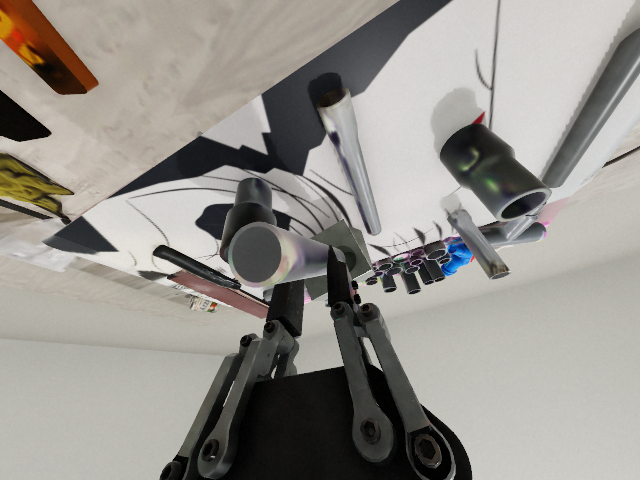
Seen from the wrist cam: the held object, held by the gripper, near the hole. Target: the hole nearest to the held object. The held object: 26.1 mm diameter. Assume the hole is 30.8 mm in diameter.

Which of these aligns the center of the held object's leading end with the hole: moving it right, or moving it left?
Right
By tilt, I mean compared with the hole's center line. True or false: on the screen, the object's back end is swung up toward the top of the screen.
False
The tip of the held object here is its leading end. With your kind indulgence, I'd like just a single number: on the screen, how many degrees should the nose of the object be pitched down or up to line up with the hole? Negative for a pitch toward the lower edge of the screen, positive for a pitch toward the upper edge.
-9°
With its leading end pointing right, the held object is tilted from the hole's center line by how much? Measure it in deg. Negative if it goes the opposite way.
-2
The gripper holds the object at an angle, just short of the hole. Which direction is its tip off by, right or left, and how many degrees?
Left, 2 degrees
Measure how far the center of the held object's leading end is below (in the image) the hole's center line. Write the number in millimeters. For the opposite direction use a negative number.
1
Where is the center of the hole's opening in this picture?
(341, 259)
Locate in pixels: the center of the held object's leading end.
(333, 260)
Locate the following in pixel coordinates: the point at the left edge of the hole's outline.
(327, 260)
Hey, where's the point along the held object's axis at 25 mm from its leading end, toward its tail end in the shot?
(327, 259)
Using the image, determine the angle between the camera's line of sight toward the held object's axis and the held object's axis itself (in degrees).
12
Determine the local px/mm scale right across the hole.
0.9
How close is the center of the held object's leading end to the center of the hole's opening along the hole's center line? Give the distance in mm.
Can't tell exactly at this size: probably 0 to 23 mm. A closer look would help.
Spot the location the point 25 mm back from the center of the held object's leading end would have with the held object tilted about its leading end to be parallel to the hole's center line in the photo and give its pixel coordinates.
(326, 255)
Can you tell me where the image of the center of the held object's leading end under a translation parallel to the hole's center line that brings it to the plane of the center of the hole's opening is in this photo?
(334, 261)
